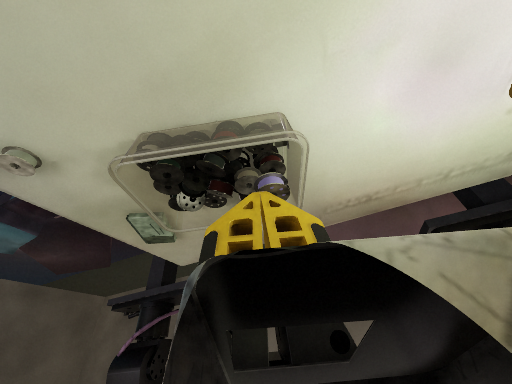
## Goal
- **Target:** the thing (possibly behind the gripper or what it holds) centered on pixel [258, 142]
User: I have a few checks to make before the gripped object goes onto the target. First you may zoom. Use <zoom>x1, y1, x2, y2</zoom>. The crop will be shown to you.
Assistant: <zoom>210, 100, 320, 210</zoom>
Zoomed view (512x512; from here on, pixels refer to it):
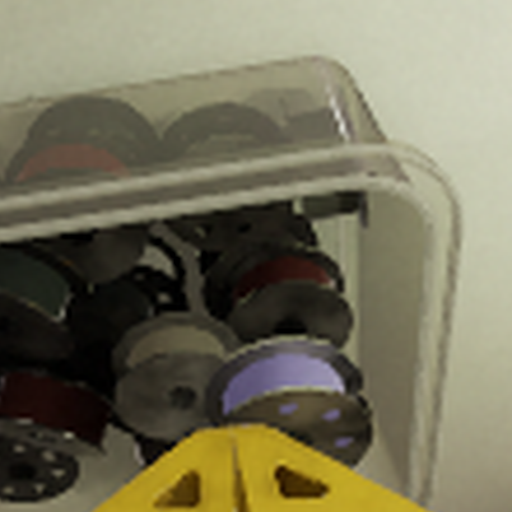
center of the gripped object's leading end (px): (281, 392)
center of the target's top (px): (227, 197)
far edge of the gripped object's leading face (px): (289, 441)
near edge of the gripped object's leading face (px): (273, 338)
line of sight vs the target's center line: 38°
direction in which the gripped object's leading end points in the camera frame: [-0.10, -0.77, 0.63]
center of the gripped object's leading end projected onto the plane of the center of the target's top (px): (251, 226)
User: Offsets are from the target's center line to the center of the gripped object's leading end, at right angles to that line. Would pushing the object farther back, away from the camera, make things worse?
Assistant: Yes
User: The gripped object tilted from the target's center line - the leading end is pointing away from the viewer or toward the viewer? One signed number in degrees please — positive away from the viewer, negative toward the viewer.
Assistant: 1
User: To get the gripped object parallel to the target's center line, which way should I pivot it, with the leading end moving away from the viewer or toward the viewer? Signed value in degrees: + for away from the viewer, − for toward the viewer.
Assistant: -1
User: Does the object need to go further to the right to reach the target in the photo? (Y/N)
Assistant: N
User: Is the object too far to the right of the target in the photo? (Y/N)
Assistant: Y
